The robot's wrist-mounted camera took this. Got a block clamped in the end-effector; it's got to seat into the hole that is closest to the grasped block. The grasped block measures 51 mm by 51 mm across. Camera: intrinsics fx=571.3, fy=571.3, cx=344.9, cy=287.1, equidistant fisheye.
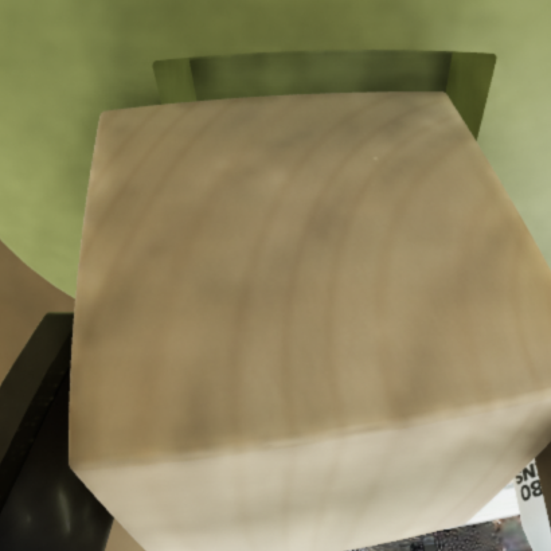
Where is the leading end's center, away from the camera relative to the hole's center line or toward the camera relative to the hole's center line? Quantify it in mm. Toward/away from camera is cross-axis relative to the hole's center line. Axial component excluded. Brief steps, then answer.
Leading end at (275,220), hole at (325,174)
Gap along the axis ≈ 8.0 mm
Pushed straight in, it lands at (275,186)
Its miss has a component of 11.4 px away from the camera
Scale that way ≈ 3.92 px/mm
Offset = 11.4 / 3.92 = 2.9 mm
Final answer: 2.9 mm away

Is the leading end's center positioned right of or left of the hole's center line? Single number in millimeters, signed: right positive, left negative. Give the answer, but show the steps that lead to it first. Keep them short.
Leading end at (275,220), hole at (325,174)
Gap along the axis ≈ 8.0 mm
Pushed straight in, it lands at (275,186)
Its miss has a component of 50.1 px left
Scale that way ≈ 5.61 px/mm
Offset = 50.1 / 5.61 = 8.9 mm
Final answer: -8.9

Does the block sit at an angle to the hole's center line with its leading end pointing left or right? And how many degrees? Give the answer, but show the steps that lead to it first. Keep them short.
Leading end at (275,220)
50 mm back along its center line: (337,507)
If it were straight, that would be at (275,520)
The difference has a component of 62.1 px right
At about 7.92 px/mm, that's 62.1 / 7.92 = 7.8 mm
Its rear end leans asin(7.8 / 50) = 9° that way, so its leading end points left
Final answer: 9 degrees left

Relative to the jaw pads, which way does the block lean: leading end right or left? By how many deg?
14 degrees left

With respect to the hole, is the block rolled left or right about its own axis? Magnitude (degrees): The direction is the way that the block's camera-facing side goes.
5 degrees right

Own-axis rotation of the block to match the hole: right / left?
Left

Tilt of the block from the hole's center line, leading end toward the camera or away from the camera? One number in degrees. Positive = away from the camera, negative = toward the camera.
4

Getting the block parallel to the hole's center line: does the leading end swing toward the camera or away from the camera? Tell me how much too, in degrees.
4 degrees toward

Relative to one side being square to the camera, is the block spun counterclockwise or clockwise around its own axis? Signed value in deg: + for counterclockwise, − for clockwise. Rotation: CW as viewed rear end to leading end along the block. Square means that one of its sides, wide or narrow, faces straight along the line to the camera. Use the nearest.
-9
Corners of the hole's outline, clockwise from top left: (151,61), (497,53), (445,257), (205,266)
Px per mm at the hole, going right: 5.7
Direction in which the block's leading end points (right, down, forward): [-0.22, -0.77, 0.59]
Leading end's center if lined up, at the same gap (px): (327,207)
